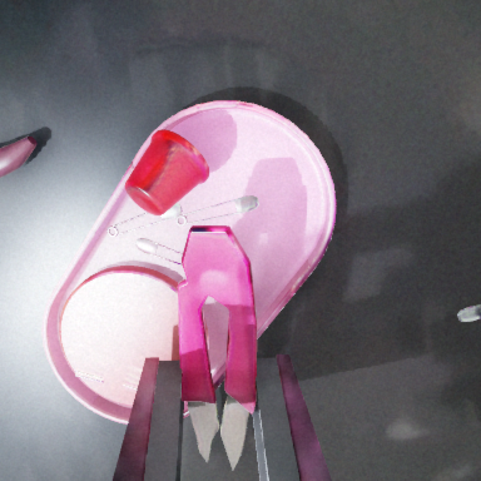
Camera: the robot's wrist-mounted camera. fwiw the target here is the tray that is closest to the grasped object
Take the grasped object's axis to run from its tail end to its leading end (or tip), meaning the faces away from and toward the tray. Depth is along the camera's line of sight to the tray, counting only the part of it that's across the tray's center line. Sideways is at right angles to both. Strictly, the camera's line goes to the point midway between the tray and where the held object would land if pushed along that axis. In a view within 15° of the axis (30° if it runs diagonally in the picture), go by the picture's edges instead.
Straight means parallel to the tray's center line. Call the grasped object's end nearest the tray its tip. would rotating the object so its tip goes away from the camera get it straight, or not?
yes
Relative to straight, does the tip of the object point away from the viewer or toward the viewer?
toward
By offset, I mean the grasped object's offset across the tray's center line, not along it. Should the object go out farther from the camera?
No
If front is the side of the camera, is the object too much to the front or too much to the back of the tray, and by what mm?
Too much to the back, 12.9 mm.
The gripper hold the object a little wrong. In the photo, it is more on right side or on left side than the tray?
Right side
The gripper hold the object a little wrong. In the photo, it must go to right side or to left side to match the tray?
Left side
